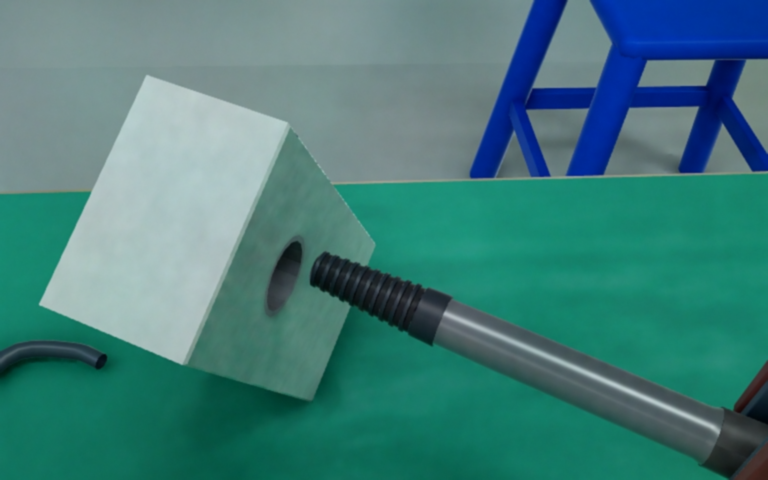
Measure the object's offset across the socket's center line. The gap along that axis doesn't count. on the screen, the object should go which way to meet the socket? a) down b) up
a
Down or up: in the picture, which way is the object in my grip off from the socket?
up
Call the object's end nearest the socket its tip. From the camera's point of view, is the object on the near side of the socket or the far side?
The near side.
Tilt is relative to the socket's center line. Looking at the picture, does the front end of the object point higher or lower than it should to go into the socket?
higher
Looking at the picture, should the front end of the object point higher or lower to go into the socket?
lower
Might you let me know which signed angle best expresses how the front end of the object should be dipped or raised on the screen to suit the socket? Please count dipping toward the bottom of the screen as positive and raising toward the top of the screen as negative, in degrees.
+2°
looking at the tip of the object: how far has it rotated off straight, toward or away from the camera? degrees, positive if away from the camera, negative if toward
-3°
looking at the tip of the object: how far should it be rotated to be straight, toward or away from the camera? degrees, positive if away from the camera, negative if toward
+3°
